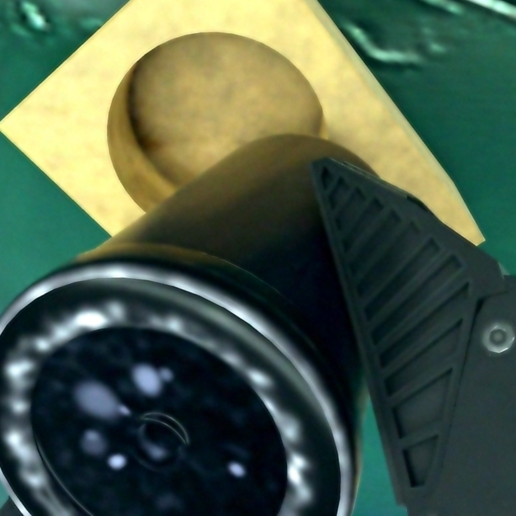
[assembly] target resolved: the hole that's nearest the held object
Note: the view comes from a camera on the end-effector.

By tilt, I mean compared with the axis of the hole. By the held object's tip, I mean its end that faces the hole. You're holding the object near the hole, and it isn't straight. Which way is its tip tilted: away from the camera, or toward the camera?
away
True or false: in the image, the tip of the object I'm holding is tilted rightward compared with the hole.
True
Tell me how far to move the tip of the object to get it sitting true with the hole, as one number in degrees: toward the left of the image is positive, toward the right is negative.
15°
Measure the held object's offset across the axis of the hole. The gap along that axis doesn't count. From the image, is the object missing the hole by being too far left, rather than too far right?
No
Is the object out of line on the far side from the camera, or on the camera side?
On the far side from the camera, 22.0 mm.
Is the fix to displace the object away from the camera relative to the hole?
No
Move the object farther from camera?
No
